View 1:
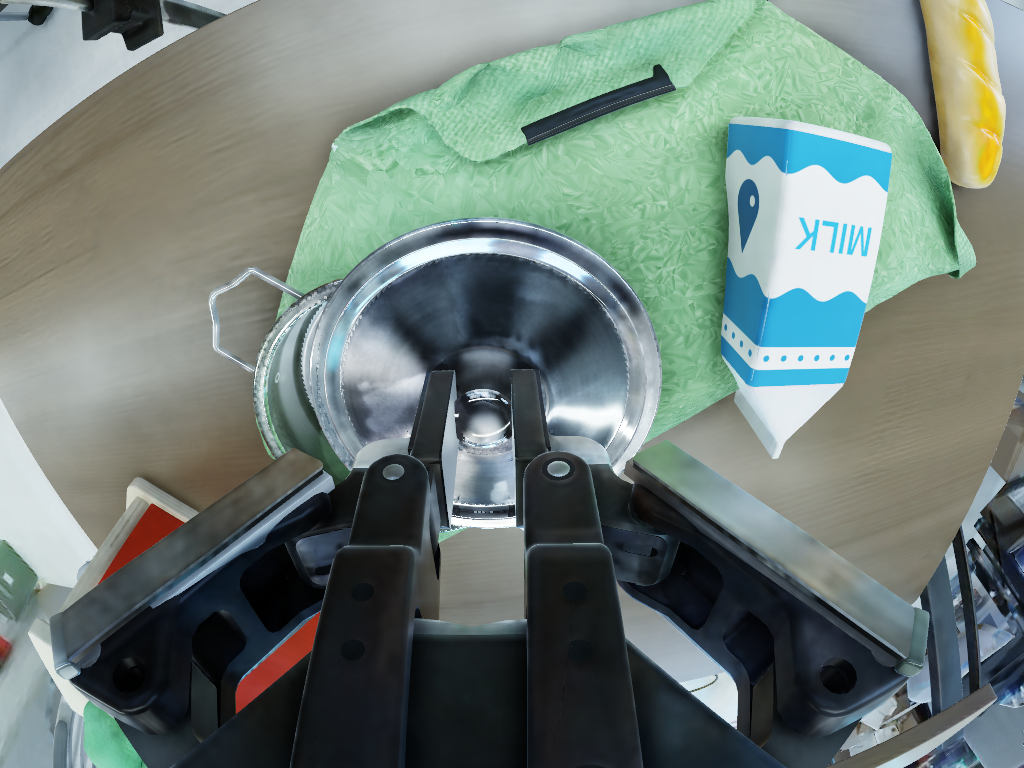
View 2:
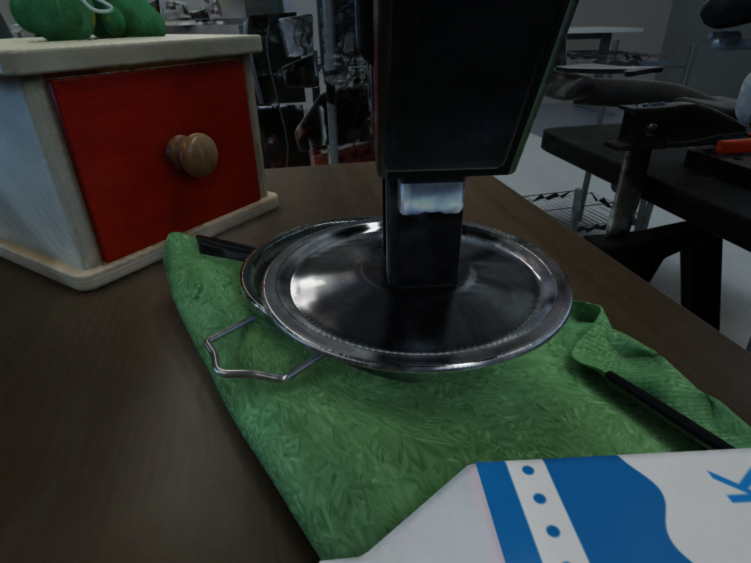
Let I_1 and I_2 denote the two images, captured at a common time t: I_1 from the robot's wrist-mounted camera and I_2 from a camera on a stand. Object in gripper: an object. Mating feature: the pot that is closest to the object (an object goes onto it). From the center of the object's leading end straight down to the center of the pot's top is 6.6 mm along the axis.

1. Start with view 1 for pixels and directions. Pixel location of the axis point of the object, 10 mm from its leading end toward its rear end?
[483, 416]

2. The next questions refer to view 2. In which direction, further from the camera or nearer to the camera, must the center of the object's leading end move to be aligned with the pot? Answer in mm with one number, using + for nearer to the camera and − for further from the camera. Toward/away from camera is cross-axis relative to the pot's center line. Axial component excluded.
-27.3

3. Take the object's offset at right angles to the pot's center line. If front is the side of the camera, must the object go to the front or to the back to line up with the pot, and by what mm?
To the back, 27.3 mm.

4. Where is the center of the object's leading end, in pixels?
[413, 278]

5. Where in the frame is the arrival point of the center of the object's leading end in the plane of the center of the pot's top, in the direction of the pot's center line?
[413, 296]

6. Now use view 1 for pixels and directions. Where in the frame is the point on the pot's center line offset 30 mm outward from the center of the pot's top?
[375, 491]

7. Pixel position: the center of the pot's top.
[396, 426]

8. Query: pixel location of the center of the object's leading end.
[484, 396]

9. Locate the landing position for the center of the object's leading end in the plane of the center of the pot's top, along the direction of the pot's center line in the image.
[485, 385]

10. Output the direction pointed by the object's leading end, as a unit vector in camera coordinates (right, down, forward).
[-0.02, -0.49, 0.87]

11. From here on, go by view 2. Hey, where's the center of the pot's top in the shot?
[368, 260]

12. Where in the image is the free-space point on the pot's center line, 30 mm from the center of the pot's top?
[366, 185]

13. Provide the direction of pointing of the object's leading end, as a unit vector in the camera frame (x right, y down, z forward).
[0.01, 0.87, 0.49]

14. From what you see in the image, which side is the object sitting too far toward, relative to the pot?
The right

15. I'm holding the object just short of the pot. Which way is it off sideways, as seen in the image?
Right.
